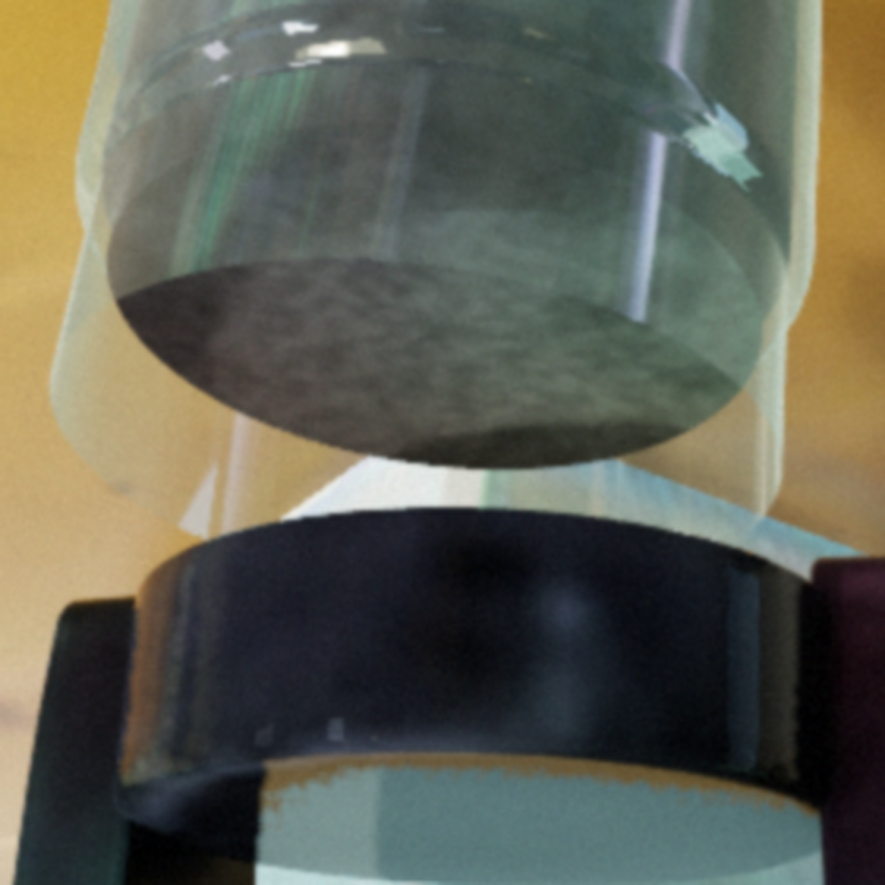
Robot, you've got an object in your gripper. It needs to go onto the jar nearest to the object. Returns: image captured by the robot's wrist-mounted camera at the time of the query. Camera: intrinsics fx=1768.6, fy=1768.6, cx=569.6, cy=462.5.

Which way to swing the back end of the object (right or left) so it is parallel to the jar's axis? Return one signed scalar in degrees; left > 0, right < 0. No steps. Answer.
+4
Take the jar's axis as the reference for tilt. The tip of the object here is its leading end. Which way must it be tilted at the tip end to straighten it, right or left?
right
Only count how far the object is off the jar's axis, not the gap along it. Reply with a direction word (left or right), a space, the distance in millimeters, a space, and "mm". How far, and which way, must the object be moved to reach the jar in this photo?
left 5.5 mm
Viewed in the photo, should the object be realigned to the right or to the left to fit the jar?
Left
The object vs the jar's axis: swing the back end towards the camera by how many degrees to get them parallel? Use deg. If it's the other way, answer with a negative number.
+4
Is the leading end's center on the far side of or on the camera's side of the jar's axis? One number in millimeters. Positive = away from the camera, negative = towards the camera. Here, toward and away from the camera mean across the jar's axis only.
+20.1
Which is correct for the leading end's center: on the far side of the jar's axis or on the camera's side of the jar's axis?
far side
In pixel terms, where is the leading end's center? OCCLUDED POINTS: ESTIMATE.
(491, 628)
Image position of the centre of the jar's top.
(435, 325)
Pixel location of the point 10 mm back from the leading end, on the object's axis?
(484, 784)
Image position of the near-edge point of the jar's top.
(449, 127)
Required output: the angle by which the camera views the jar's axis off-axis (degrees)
60 degrees
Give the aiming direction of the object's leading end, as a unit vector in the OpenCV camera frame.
[0.03, -0.92, 0.38]
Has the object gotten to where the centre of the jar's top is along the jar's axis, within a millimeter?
no
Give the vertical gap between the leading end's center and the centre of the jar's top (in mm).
10.1 mm
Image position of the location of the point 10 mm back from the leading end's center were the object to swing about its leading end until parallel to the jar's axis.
(475, 780)
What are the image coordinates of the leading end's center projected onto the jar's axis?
(413, 486)
